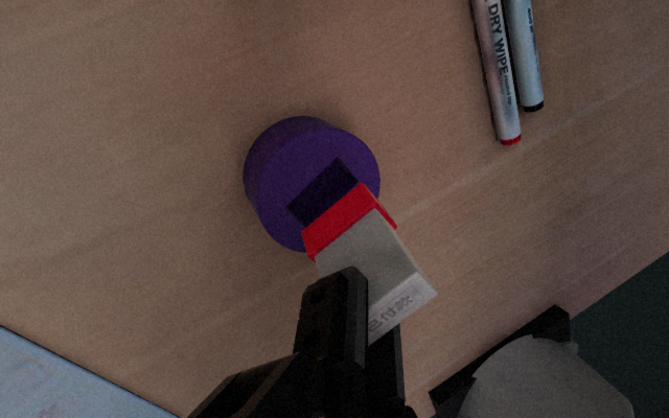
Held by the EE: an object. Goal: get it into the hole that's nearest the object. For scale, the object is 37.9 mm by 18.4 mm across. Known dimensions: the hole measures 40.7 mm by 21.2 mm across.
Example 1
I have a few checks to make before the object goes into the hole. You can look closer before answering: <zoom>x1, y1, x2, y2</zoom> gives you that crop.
<zoom>210, 100, 460, 350</zoom>
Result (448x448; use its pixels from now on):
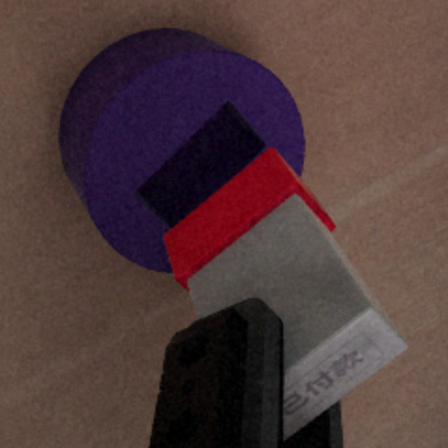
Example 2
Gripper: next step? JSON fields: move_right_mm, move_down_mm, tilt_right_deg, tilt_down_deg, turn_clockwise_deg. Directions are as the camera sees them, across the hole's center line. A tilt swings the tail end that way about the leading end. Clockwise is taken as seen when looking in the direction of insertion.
{"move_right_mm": 3.7, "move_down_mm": 0.8, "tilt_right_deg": 10, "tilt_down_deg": -5, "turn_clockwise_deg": 1}
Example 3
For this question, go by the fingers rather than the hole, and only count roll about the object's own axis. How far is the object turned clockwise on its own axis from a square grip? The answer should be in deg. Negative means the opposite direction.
-1.5
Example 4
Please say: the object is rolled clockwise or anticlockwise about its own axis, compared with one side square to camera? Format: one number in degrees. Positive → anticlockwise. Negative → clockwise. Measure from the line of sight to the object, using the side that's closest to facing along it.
15.6
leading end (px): (236, 212)
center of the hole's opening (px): (201, 168)
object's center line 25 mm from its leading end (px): (261, 263)
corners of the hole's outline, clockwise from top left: (132, 193), (228, 100), (266, 145), (175, 234)
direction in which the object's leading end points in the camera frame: [-0.22, -0.47, 0.85]
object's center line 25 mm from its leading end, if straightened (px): (278, 253)
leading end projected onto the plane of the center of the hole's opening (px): (190, 168)
